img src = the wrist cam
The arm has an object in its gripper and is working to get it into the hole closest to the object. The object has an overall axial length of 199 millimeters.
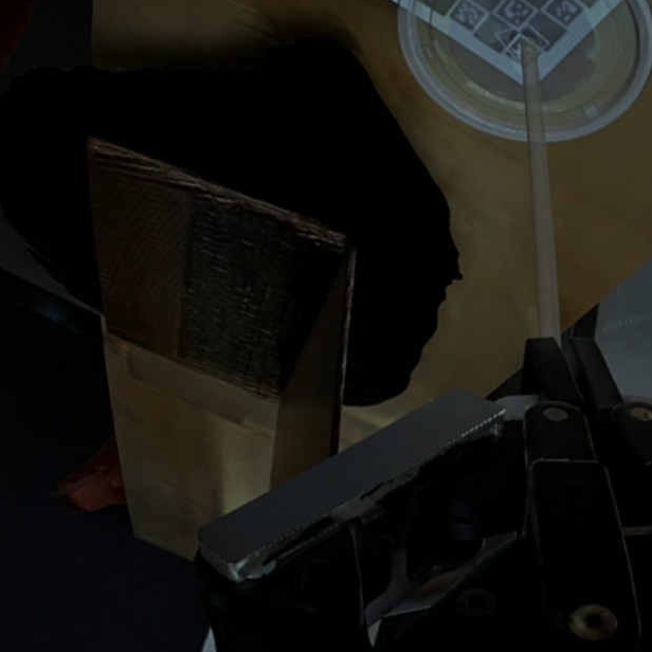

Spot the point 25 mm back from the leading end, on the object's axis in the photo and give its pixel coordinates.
x=531, y=87

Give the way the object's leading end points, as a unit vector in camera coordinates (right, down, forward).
[0.02, -0.88, 0.47]

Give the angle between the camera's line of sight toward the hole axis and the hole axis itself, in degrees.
32

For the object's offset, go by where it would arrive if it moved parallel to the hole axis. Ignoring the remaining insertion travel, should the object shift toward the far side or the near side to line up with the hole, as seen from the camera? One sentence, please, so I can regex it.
It should shift toward the far side.

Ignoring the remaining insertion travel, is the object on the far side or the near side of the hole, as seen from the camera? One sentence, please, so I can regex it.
It is on the near side.

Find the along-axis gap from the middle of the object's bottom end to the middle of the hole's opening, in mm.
3

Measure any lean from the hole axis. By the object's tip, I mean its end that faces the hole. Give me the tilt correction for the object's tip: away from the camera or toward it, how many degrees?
Away from the camera, 5°

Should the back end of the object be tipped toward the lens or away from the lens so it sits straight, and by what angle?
Toward the lens, 5°

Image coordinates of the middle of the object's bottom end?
x=527, y=43

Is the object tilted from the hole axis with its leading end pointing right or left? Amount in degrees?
13° left

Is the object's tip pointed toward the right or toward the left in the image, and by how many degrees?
Toward the left, 13°

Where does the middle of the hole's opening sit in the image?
x=519, y=43

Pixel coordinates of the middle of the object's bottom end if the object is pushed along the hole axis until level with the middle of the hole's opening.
x=528, y=39

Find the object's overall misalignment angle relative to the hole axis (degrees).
14
